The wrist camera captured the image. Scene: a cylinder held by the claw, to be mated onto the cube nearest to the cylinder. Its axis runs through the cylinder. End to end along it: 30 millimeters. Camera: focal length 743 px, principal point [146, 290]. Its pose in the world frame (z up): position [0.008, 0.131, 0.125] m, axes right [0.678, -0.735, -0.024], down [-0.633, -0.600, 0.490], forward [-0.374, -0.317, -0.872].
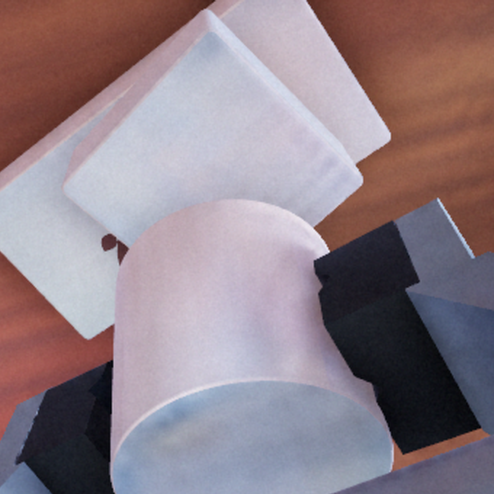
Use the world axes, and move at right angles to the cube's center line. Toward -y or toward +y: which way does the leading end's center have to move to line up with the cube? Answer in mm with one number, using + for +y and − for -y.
9.1

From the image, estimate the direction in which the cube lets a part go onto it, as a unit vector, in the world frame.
[0.00, 0.00, -1.00]

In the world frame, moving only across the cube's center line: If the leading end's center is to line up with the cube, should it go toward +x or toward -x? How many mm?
+x, 7.2 mm

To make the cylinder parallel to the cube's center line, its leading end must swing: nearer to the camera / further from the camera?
Further

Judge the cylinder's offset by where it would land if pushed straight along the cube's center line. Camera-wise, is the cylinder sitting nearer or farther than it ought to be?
farther

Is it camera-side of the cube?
No.

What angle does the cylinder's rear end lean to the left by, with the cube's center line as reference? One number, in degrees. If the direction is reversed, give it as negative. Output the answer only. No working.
0

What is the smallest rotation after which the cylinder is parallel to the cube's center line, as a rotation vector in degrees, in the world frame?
[-9, 7, 0]
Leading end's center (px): [224, 289]
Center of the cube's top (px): [211, 186]
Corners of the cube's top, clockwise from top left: [211, 22], [369, 182], [211, 319], [55, 190]
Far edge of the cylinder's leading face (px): [234, 364]
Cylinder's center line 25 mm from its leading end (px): [245, 439]
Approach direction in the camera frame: [0.02, -0.49, 0.87]
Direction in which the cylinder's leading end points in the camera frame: [-0.01, -0.65, 0.76]
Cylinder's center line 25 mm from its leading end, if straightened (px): [240, 406]
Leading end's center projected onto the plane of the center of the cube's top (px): [220, 261]
